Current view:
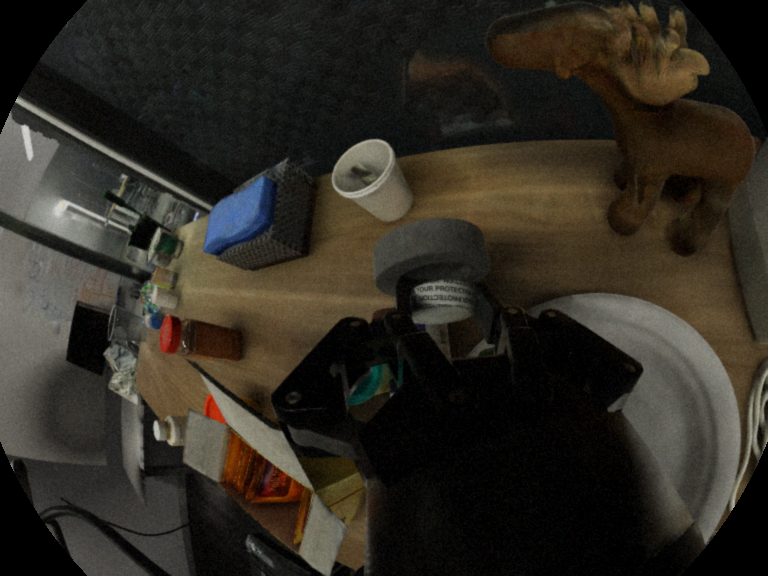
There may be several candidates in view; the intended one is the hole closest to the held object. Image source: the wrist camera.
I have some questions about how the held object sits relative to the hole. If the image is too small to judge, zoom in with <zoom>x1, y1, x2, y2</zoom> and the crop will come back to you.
<zoom>370, 230, 530, 390</zoom>
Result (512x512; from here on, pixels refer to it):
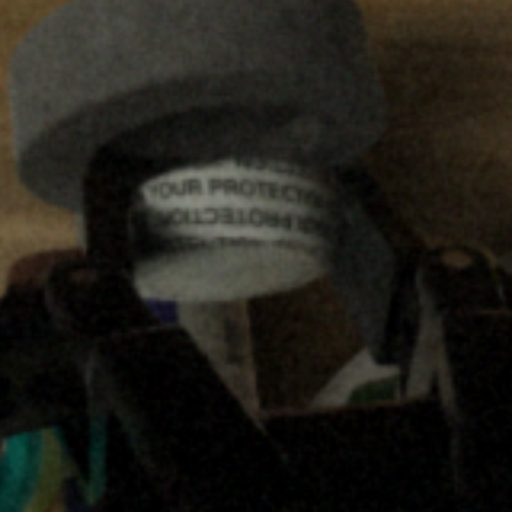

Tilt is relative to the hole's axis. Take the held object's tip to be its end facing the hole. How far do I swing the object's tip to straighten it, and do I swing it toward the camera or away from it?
3°, toward the camera

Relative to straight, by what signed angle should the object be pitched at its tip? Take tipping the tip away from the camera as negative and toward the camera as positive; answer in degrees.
+3°

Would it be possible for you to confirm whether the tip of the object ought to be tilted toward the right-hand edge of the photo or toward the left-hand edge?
It ought to be tilted toward the left-hand edge.

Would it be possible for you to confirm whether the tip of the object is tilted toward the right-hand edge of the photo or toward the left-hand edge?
It is tilted toward the right-hand edge.

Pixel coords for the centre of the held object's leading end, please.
(223, 197)

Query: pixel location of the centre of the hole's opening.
(204, 156)

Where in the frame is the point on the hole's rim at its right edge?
(320, 136)

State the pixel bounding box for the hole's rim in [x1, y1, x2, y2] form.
[87, 104, 320, 197]

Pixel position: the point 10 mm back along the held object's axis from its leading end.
(229, 247)

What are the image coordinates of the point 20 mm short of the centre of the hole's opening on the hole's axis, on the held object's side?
(220, 256)

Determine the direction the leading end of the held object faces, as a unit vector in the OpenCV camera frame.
[-0.04, -0.92, 0.39]

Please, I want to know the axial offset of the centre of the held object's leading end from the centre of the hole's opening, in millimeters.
8.8

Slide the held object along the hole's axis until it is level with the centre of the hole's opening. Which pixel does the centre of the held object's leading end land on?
(216, 154)

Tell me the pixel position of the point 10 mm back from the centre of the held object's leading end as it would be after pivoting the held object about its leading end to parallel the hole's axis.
(232, 248)
